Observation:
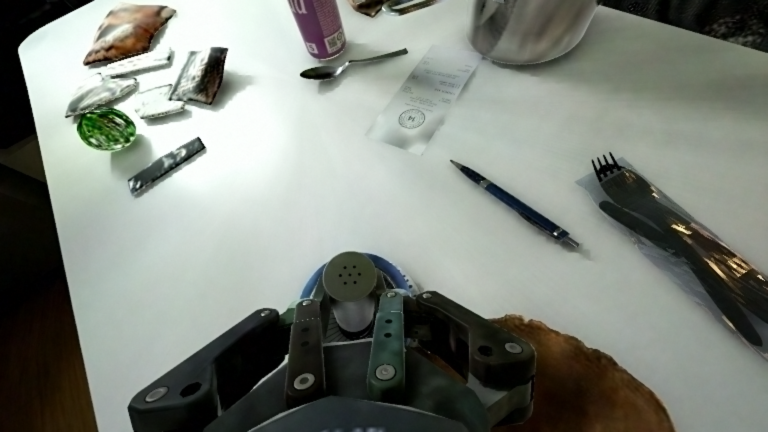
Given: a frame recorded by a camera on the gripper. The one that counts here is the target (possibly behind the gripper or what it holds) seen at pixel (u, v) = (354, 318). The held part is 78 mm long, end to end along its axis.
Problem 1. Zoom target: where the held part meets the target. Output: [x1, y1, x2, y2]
[280, 250, 410, 380]
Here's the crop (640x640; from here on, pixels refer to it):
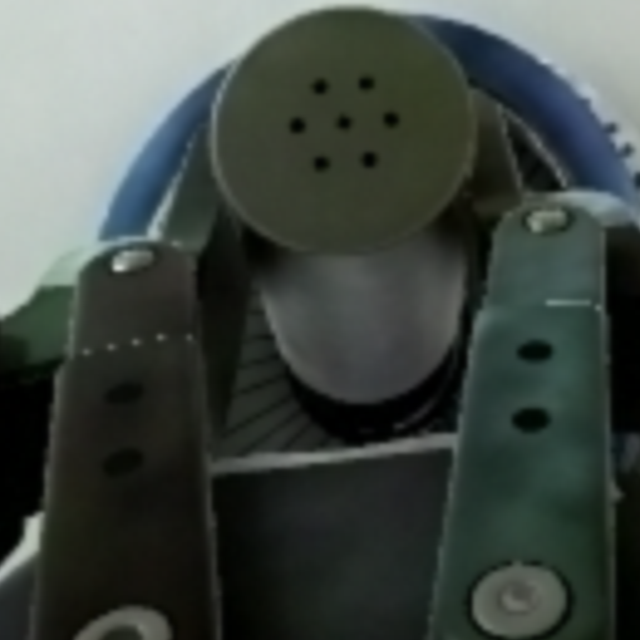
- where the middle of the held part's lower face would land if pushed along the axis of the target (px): [374, 305]
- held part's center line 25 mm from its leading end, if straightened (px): [325, 280]
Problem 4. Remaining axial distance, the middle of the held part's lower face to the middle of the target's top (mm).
Hard to tell from this far: probably 0 to 11 mm. A closer look would settle it.
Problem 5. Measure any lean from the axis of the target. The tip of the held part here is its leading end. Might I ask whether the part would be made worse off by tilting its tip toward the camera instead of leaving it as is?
No
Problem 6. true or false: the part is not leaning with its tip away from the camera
false
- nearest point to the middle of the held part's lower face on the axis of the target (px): [360, 332]
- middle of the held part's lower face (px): [366, 302]
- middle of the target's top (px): [368, 335]
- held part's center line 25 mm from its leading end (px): [361, 257]
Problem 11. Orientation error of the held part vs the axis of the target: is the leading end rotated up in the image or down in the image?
down
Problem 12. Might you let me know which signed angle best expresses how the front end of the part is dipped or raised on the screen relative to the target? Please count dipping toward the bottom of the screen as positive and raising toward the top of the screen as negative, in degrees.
+12°
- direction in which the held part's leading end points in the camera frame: [-0.06, 0.57, 0.82]
